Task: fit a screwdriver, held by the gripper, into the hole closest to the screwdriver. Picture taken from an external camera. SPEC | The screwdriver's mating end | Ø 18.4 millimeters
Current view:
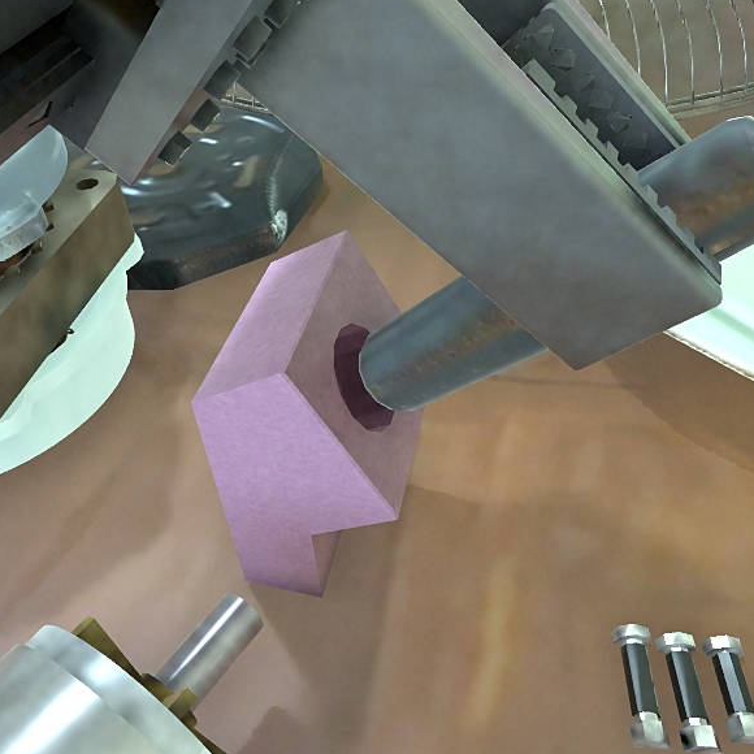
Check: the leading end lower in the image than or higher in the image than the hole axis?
Lower
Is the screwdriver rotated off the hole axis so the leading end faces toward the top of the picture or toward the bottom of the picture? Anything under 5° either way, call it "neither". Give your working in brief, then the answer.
Leading end at [384, 375]
50 mm back along its center line: [592, 263]
If it were straight, that would be at [632, 301]
The difference has a component of 45.5 px toward the top of the picture
At about 6.08 px/mm, that's 45.5 / 6.08 = 7.5 mm
Its back end leans asin(7.5 / 50) = 9° that way, so its leading end points toward the bottom of the picture
So: Down
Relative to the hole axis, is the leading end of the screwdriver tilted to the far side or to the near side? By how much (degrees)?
Far side, 15°
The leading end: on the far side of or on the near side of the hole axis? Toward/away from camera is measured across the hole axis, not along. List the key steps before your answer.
Leading end at [384, 375], hole at [366, 377]
Gap along the axis ≈ 1.9 mm
Pushed straight in, it lands at [377, 377]
Its miss has a component of 10.2 px to the far side
Scale that way ≈ 2.37 px/mm
Offset = 10.2 / 2.37 = 4.3 mm
So: Far side
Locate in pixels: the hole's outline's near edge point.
[337, 386]
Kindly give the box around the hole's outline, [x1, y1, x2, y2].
[333, 324, 395, 432]
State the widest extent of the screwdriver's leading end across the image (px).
78 px
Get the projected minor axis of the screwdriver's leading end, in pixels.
52 px
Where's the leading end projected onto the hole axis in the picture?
[374, 375]
